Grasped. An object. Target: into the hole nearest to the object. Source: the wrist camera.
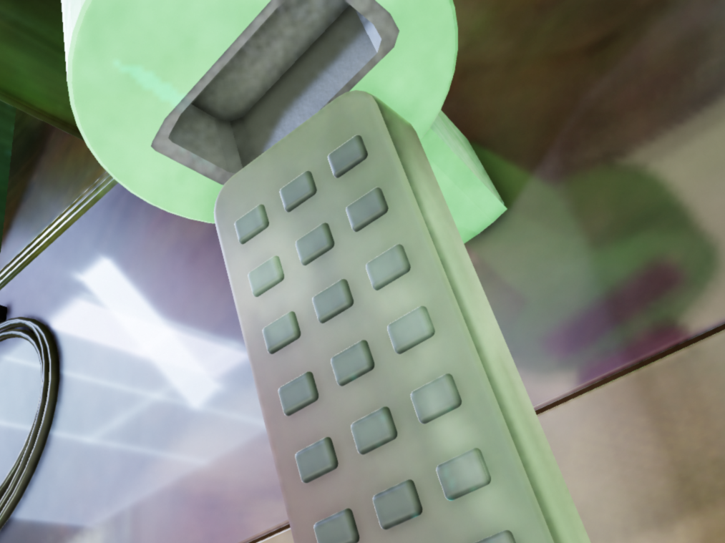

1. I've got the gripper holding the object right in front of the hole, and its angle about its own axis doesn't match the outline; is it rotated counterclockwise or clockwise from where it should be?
It's rotated 4.4° clockwise from where it should be.
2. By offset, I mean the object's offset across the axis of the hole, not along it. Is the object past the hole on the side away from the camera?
Yes
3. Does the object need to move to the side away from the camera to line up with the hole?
No
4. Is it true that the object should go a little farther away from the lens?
No
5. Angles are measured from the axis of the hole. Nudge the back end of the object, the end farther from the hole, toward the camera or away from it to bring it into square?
Toward the camera
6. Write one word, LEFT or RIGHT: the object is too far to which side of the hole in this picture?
RIGHT
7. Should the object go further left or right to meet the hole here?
left
